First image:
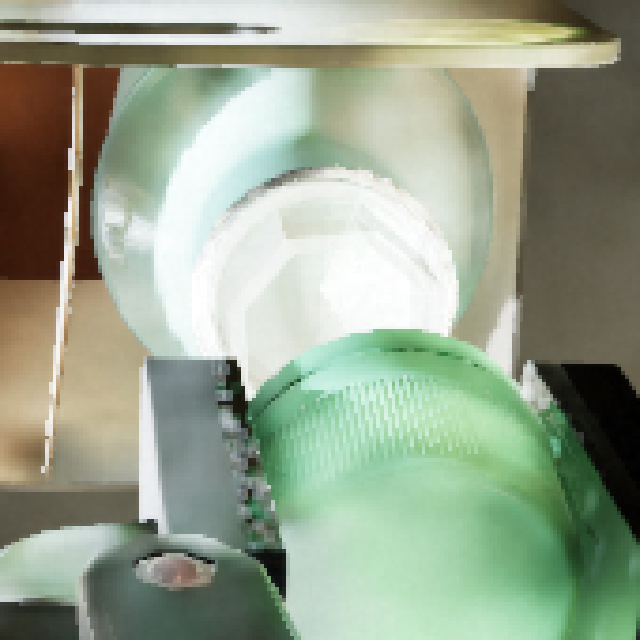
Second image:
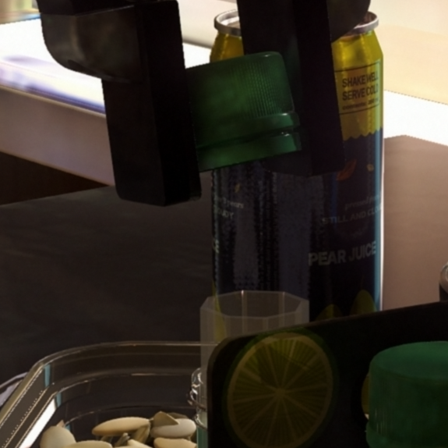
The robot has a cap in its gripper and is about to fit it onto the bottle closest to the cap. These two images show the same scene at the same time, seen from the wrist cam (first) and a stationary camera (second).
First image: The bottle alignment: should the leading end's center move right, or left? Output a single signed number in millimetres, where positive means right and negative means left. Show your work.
Leading end at [380, 462], bottle at [337, 341]
Gap along the axis ≈ 26.5 mm
Pushed straight on, it lands at [352, 380]
Its miss has a component of 15.9 px right
Scale that way ≈ 10.98 px/mm
Offset = 15.9 / 10.98 = 1.4 mm
Final answer: -1.4

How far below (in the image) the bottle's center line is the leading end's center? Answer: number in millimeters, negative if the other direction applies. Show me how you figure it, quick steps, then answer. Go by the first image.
Leading end at [380, 462], bottle at [337, 341]
Gap along the axis ≈ 26.5 mm
Pushed straight on, it lands at [352, 380]
Its miss has a component of 38.7 px down in the image
Scale that way ≈ 10.77 px/mm
Offset = 38.7 / 10.77 = 3.6 mm
Final answer: 3.6

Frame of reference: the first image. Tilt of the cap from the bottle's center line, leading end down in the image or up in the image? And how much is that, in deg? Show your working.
Leading end at [380, 462]
10 mm back along its center line: [398, 536]
If it were straight, that would be at [393, 500]
The difference has a component of 38.1 px down in the image
At about 12.72 px/mm, that's 38.1 / 12.72 = 3.0 mm
Its back end leans asin(3.0 / 10) = 17° that way, so its leading end points up in the image
Final answer: Up, 17 degrees

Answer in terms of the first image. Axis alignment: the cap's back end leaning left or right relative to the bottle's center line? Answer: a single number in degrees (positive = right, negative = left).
3
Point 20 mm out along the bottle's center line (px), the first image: [356, 397]
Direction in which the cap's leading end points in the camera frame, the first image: [-0.05, -0.59, 0.80]
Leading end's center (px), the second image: [237, 164]
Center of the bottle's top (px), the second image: [254, 304]
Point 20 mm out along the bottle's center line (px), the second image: [253, 200]
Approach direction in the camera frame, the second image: [0.02, 0.97, 0.25]
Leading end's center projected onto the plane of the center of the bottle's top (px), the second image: [238, 301]

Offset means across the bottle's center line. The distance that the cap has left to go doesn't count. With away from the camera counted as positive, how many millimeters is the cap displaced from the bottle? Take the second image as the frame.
2.4 mm

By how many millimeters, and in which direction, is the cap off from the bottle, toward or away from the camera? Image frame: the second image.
2.4 mm away from the camera
